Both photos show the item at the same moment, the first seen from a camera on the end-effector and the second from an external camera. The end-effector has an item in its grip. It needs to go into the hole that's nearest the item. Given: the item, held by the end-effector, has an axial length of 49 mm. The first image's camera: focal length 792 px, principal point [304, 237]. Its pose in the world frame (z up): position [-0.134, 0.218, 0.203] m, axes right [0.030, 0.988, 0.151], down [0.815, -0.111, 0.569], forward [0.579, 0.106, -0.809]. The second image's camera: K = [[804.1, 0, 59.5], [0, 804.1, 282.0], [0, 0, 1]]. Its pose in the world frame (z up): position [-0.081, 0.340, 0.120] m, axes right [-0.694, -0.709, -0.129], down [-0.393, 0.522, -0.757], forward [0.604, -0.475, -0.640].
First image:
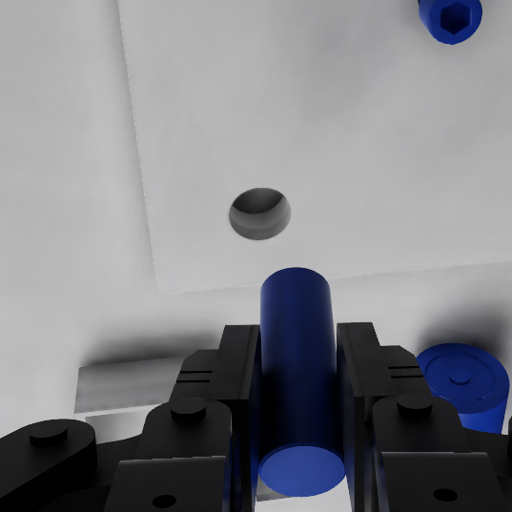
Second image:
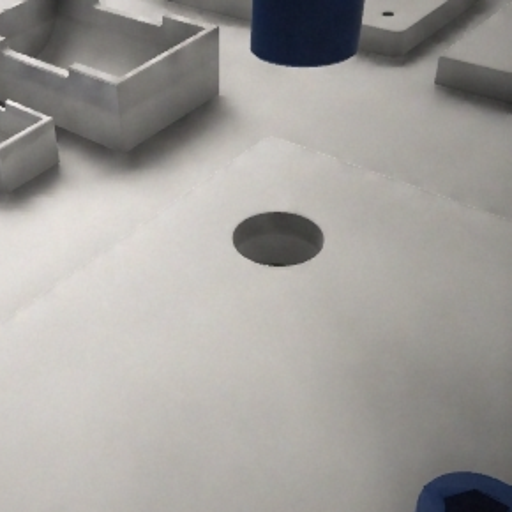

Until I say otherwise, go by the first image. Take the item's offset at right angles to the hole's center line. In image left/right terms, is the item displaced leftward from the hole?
No
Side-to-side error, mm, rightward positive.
4.5 mm
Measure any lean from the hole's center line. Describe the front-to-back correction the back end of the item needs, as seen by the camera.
Leaning toward the camera
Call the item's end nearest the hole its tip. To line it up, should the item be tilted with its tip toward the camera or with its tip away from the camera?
Tilt it 2° with its tip away from the camera.
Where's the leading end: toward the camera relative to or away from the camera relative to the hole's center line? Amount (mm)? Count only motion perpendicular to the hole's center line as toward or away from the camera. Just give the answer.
Toward, 4.6 mm
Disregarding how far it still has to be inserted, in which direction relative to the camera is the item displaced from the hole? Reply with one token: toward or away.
toward
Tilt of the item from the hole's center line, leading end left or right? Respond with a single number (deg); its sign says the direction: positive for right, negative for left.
7
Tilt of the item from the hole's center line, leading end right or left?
Right
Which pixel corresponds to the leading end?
[295, 292]
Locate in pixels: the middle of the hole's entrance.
[260, 214]
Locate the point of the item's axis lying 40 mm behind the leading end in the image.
[301, 432]
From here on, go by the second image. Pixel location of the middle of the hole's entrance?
[277, 237]
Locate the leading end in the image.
[303, 50]
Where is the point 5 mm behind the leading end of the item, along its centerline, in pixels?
[306, 18]
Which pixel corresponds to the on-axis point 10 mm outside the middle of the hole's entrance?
[280, 195]
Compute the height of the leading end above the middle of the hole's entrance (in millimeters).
41.6 mm
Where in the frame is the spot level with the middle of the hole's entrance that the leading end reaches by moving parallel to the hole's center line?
[288, 257]
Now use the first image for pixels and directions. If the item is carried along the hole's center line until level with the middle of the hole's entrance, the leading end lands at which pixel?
[273, 197]
